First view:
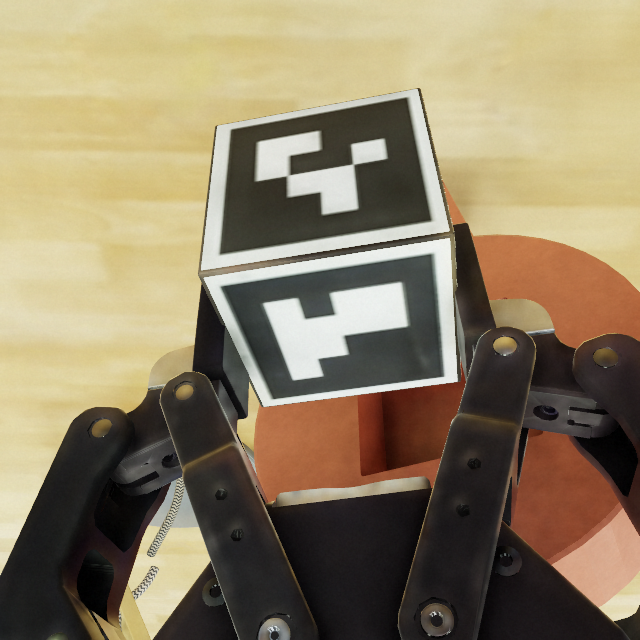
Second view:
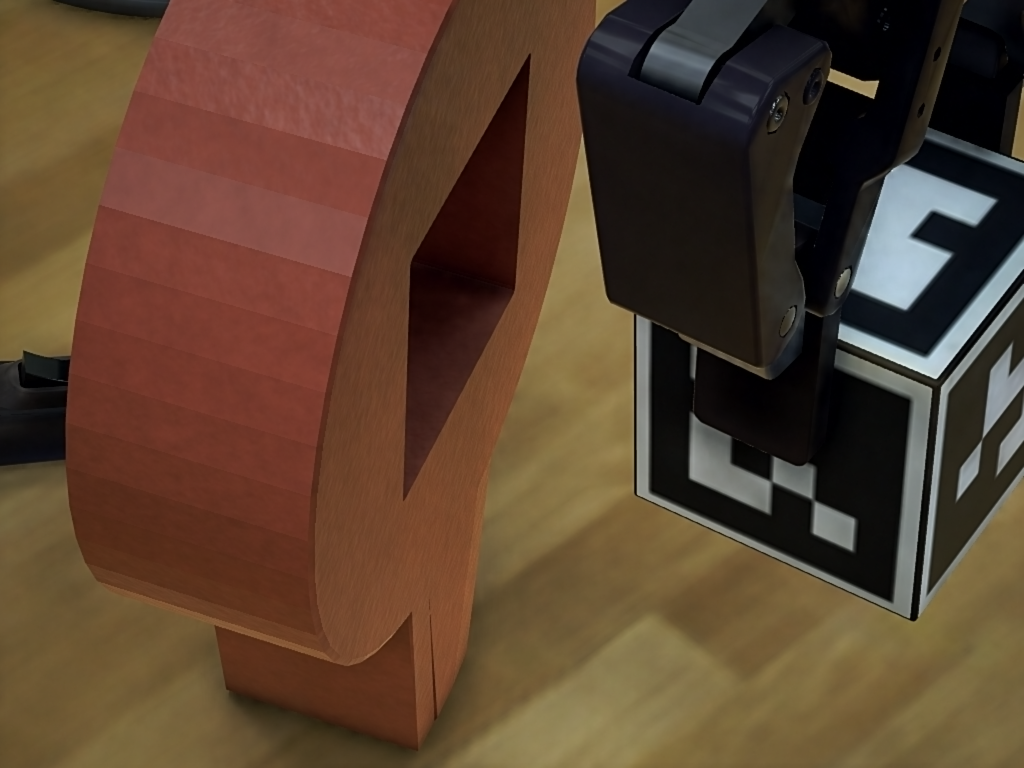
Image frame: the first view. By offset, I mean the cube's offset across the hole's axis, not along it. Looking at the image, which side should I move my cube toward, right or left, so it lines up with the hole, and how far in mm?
Right, 13.2 mm

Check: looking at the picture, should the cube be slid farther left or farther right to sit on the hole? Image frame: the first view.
Farther right

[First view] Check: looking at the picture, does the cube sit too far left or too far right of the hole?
Too far left

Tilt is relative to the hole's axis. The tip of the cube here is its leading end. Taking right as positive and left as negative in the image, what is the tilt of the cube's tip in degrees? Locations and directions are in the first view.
-12°

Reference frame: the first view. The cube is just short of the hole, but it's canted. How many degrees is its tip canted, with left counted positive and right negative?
+12°

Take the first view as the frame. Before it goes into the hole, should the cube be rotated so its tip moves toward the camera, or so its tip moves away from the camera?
It should be rotated so its tip moves toward the camera.

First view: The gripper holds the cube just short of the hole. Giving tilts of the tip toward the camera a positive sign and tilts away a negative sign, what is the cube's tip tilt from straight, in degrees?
-9°

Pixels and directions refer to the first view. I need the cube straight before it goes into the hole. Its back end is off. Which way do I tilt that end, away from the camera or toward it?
Away from the camera.
